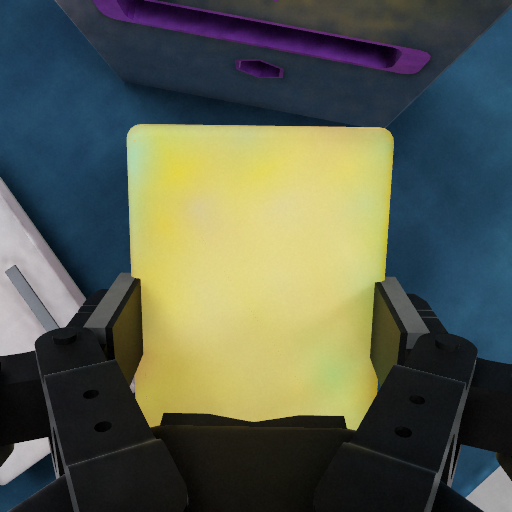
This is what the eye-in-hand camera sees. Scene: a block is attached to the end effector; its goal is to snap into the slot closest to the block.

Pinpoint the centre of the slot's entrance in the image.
(259, 34)
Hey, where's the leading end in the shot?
(260, 125)
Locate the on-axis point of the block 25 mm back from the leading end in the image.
(258, 217)
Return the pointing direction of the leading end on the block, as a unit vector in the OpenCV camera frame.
[0.02, -0.97, -0.23]
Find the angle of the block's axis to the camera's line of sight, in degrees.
89 degrees
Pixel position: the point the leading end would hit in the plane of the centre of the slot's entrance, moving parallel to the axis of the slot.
(276, 43)
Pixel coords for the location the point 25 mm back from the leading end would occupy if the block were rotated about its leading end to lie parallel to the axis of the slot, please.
(243, 217)
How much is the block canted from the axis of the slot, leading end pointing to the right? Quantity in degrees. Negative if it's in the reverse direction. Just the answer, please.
-10
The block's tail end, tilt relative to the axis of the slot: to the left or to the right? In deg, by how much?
right, 10 degrees
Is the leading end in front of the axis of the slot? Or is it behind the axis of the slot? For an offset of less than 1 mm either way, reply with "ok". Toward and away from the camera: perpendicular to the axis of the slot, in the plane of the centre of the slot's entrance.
behind
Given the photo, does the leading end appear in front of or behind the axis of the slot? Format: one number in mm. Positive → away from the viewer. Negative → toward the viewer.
4
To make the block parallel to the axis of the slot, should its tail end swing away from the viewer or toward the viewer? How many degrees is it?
toward, 12 degrees
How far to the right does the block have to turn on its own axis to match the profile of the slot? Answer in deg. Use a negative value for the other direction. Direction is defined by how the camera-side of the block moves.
-1
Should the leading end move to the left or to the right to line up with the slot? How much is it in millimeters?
left, 5 mm
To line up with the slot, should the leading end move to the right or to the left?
left
